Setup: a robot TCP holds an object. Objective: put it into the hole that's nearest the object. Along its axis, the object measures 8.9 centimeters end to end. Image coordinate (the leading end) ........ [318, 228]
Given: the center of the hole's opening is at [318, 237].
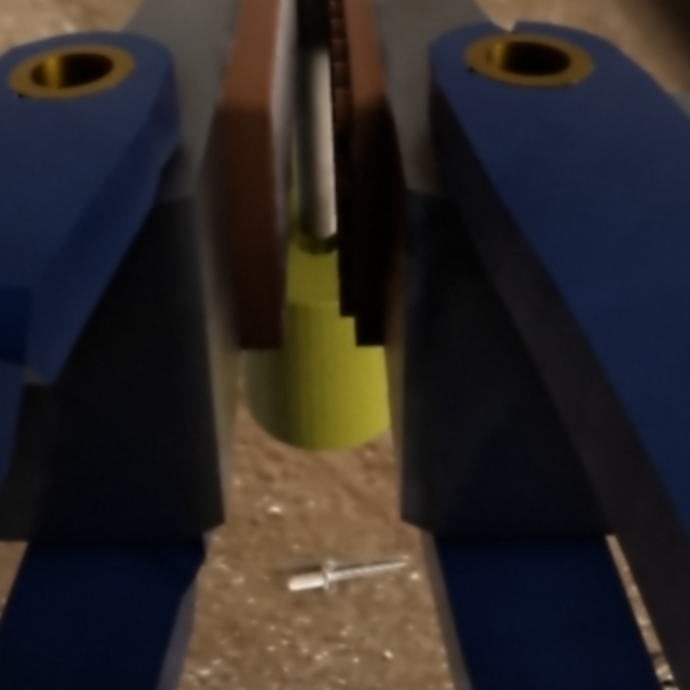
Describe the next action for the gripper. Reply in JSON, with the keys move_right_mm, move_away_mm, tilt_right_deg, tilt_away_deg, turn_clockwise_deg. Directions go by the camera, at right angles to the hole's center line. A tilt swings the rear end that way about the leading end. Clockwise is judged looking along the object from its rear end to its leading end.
{"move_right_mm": 0.0, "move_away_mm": 0.1, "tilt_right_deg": 0, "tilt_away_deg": -5, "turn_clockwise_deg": 0}
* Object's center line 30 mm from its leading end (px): [312, 30]
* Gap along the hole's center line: 1.8 mm
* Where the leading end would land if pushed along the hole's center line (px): [318, 238]
